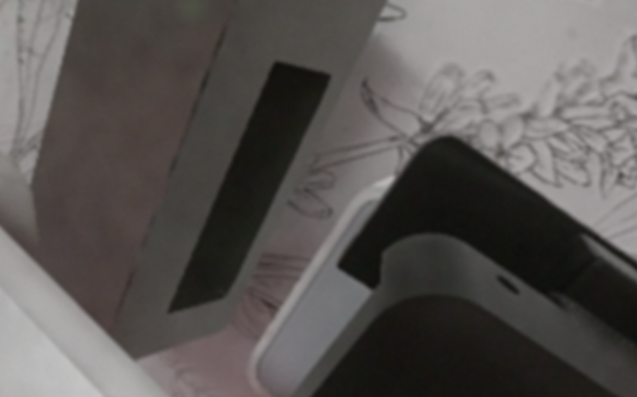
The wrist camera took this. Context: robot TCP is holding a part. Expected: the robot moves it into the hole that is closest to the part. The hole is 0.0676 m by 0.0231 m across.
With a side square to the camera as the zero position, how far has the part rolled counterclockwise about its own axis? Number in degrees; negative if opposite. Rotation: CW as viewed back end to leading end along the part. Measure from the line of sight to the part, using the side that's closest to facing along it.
+26
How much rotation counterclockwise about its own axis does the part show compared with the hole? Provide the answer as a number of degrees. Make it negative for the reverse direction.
-1
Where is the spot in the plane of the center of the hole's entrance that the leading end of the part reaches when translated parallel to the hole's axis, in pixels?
(264, 233)
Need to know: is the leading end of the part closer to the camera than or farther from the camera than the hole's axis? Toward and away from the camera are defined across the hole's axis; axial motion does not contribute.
Farther
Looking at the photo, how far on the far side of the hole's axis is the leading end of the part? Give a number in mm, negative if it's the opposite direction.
+18.5
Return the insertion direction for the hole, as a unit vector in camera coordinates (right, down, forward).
[-0.72, -0.61, 0.34]
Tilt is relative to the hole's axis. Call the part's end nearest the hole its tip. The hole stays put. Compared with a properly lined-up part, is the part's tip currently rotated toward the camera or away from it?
The tip is rotated 13° toward the camera.
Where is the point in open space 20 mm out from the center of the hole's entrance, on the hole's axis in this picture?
(305, 247)
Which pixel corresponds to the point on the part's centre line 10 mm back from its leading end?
(342, 296)
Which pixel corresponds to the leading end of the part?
(311, 273)
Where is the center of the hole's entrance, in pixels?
(246, 199)
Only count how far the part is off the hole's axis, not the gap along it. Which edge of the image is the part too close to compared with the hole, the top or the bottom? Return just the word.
bottom
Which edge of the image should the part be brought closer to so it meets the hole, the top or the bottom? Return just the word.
top
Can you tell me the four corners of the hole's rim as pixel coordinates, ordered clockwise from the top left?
(274, 60), (334, 74), (226, 298), (165, 314)
